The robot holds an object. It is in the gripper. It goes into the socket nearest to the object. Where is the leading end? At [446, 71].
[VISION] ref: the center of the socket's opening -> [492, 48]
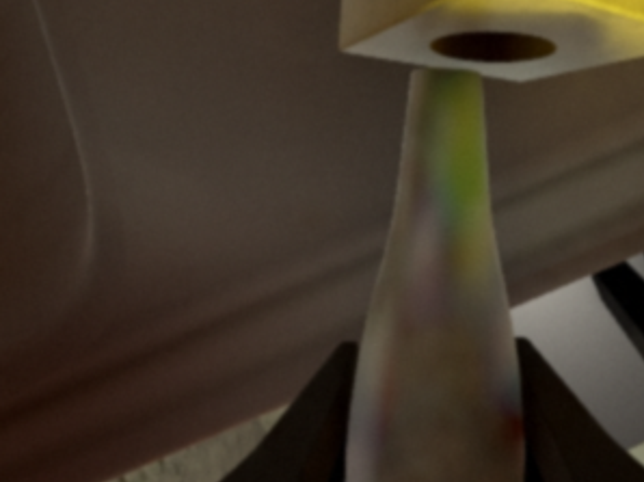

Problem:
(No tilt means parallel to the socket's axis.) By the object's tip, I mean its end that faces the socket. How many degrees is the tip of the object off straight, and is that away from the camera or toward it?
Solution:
5°, toward the camera

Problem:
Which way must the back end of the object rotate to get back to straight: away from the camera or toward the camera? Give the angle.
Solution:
Toward the camera, 5°

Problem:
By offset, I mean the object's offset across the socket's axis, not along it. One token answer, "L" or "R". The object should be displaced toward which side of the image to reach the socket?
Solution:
R

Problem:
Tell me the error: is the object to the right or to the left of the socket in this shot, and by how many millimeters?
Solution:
To the left, 7.5 millimeters

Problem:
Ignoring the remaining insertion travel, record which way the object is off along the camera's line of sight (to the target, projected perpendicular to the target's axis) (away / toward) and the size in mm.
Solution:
Away, 3.6 mm

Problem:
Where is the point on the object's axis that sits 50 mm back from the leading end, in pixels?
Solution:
[438, 370]

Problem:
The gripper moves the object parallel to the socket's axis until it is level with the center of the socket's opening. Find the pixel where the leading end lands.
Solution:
[447, 52]
